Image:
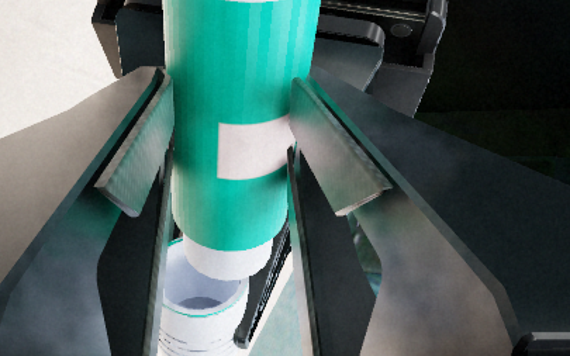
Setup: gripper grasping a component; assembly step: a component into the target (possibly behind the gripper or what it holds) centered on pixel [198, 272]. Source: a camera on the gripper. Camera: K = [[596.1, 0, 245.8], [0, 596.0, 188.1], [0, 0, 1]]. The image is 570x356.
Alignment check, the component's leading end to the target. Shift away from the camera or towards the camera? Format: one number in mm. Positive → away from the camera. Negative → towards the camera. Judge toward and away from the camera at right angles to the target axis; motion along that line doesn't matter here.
2.6
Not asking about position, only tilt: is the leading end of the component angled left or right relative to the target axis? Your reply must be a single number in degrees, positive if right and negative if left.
-0.3
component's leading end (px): (227, 244)
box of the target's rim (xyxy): [155, 238, 242, 309]
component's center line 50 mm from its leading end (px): (238, 53)
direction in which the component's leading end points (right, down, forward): [-0.06, 0.70, 0.72]
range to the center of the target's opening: 14.8 cm
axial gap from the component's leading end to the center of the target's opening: 14.8 mm
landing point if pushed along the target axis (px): (225, 281)
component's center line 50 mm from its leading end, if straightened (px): (236, 55)
